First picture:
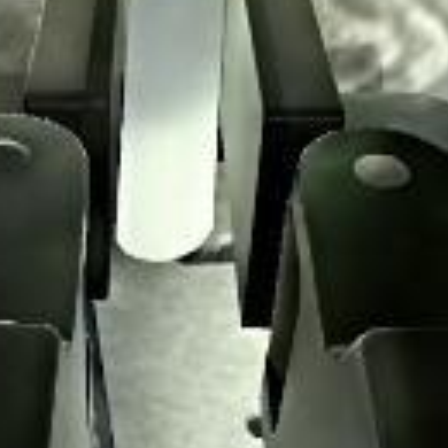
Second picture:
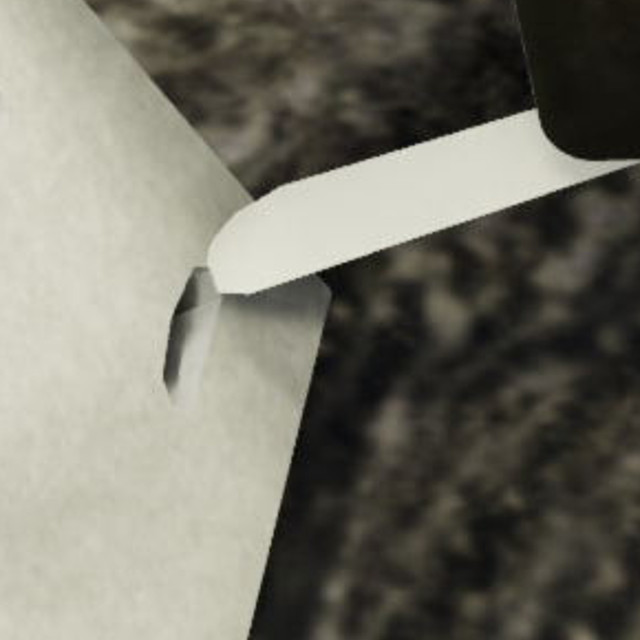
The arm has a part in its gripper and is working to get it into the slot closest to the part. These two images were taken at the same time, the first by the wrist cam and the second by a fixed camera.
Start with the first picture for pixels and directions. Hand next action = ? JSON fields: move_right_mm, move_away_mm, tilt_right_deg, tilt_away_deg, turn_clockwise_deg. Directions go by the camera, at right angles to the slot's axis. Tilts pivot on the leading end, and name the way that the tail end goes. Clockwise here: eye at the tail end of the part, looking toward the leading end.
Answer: {"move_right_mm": 8.5, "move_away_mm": 2.3, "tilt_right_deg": 1, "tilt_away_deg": -3, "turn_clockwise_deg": 0}
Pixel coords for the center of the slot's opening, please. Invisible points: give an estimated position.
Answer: (226, 248)
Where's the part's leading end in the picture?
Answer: (164, 256)
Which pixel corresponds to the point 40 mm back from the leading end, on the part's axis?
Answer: (167, 63)
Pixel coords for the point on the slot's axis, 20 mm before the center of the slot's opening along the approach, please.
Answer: (236, 170)
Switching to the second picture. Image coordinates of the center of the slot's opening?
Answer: (189, 333)
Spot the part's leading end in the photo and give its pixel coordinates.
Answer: (213, 256)
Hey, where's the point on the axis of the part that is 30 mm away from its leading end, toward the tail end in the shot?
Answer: (527, 149)
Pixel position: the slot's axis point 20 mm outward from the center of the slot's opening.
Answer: (391, 254)
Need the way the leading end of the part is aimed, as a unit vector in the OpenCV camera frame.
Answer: [-0.86, 0.28, 0.43]
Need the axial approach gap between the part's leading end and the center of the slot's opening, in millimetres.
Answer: 0.4 mm
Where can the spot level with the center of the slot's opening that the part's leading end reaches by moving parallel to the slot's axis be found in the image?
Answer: (209, 258)
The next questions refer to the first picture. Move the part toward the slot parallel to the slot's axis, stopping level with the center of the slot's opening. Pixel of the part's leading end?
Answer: (164, 258)
